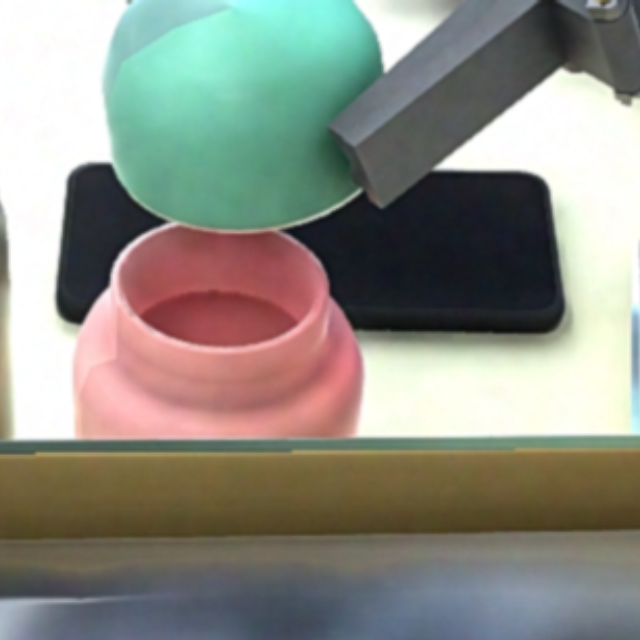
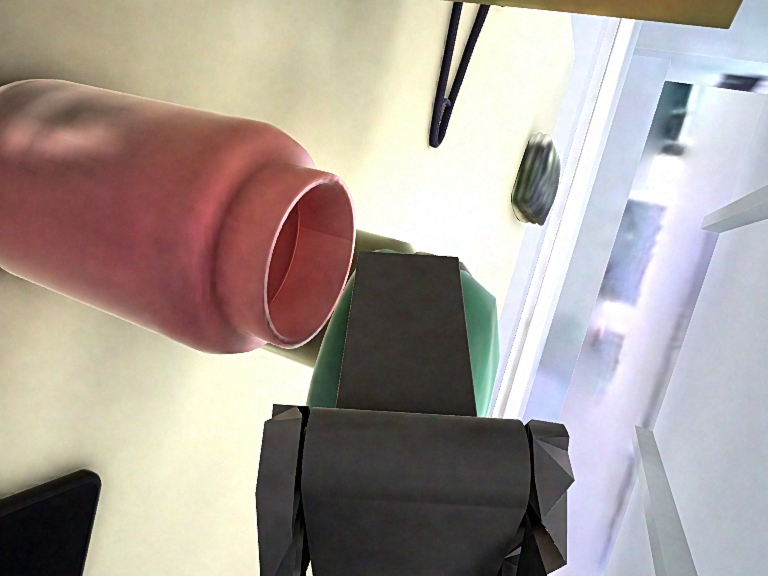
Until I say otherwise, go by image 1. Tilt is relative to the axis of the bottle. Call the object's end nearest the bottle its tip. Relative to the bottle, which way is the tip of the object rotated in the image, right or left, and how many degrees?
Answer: Right, 8 degrees
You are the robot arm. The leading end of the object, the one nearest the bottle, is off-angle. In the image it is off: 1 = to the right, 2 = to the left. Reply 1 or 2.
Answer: 1
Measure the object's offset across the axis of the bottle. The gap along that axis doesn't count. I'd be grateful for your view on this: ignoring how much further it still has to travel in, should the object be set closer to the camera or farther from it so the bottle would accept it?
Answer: closer
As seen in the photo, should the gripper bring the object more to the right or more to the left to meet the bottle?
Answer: It should bring it more to the left.
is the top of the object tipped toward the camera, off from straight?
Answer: yes
